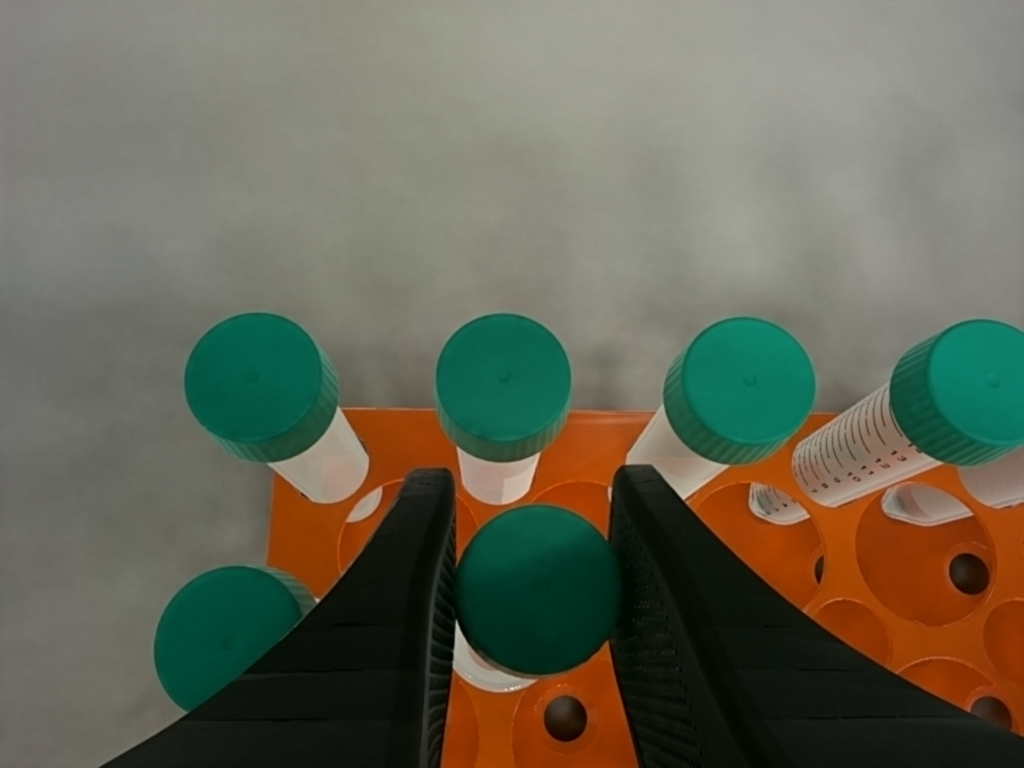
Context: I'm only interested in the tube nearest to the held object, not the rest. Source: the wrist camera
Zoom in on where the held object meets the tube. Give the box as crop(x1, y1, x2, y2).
crop(350, 448, 670, 768)
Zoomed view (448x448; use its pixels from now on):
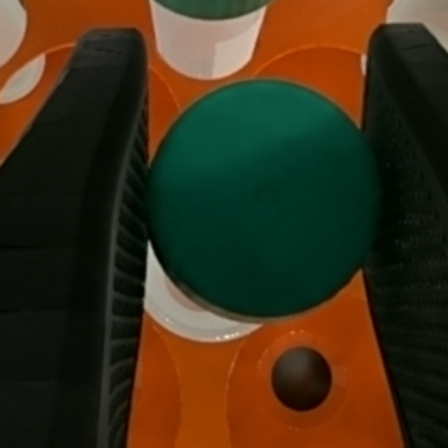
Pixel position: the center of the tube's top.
(212, 250)
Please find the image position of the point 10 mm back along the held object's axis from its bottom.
(264, 195)
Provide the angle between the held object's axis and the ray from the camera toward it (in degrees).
5°
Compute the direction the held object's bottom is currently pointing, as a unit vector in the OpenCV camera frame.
[-0.02, 0.29, 0.96]
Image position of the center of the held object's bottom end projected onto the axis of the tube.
(213, 249)
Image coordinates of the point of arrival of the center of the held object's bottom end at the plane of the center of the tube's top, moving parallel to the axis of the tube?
(256, 206)
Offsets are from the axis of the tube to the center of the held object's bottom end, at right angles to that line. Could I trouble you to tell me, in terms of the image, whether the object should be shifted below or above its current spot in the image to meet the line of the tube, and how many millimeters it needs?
Below, 4.2 mm
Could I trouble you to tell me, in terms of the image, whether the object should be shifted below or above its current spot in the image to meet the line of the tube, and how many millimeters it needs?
Below, 4.2 mm
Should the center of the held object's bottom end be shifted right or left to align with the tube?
left
